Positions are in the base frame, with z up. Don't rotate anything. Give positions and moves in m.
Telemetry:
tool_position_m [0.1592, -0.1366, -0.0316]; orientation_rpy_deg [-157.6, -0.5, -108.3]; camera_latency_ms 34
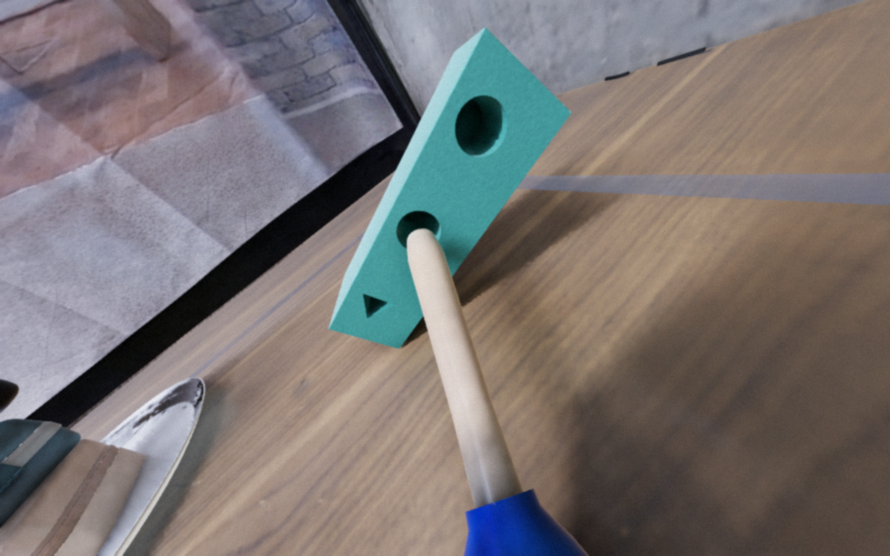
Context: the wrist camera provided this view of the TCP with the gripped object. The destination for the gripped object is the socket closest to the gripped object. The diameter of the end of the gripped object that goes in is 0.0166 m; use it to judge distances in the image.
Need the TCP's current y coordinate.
-0.1366
